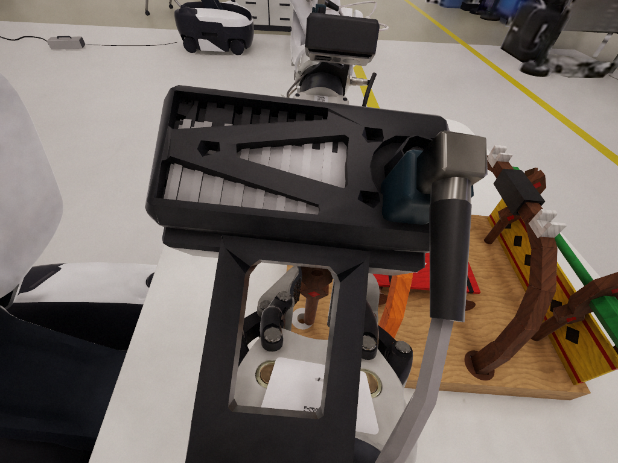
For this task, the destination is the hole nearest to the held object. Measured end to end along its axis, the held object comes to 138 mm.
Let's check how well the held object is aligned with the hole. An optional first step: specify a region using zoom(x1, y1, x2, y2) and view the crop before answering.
zoom(250, 270, 350, 370)
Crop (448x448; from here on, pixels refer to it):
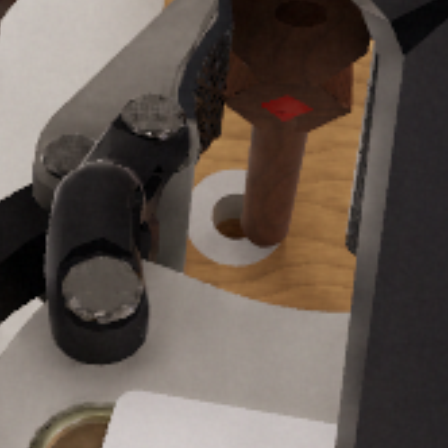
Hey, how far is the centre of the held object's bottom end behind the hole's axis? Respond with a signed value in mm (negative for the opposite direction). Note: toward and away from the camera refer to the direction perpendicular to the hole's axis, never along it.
-5
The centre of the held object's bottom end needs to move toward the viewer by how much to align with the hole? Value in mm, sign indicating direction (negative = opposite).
-5
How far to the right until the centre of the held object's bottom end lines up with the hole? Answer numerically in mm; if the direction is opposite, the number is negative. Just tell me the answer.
-7
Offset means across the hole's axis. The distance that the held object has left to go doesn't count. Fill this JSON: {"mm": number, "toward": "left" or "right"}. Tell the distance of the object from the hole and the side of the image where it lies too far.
{"mm": 7, "toward": "right"}
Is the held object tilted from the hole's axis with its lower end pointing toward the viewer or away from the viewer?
away
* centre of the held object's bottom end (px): (264, 229)
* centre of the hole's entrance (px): (236, 216)
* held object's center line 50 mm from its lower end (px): (278, 137)
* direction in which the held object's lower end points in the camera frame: [-0.06, 0.61, 0.79]
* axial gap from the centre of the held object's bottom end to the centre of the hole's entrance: 6 mm
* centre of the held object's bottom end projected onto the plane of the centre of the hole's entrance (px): (262, 240)
